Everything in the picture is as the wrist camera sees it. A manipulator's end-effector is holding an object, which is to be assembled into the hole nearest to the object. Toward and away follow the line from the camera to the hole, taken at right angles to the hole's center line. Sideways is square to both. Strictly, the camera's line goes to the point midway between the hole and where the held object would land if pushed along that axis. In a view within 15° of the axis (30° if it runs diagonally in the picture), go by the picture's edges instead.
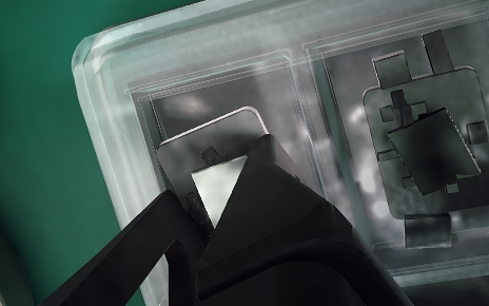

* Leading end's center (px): (235, 188)
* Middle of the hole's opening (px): (237, 184)
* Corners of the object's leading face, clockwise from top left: (155, 144), (253, 102), (316, 232), (217, 267)
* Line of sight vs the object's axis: 25°
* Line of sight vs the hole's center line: 24°
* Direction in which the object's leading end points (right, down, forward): [0.21, -0.24, 0.95]
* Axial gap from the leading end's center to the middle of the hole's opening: 9 mm
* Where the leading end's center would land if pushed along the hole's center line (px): (240, 176)
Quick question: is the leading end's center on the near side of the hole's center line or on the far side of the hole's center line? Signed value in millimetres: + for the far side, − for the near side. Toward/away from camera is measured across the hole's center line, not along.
-2
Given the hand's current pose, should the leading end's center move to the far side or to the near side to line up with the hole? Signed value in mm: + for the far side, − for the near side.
2
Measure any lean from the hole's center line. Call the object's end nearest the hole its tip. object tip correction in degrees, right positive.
2
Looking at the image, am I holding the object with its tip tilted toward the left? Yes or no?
Yes
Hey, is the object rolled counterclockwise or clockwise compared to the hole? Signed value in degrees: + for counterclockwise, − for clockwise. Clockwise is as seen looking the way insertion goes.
10
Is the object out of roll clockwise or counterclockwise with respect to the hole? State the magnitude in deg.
Counterclockwise, 10°
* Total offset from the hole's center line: 2 mm
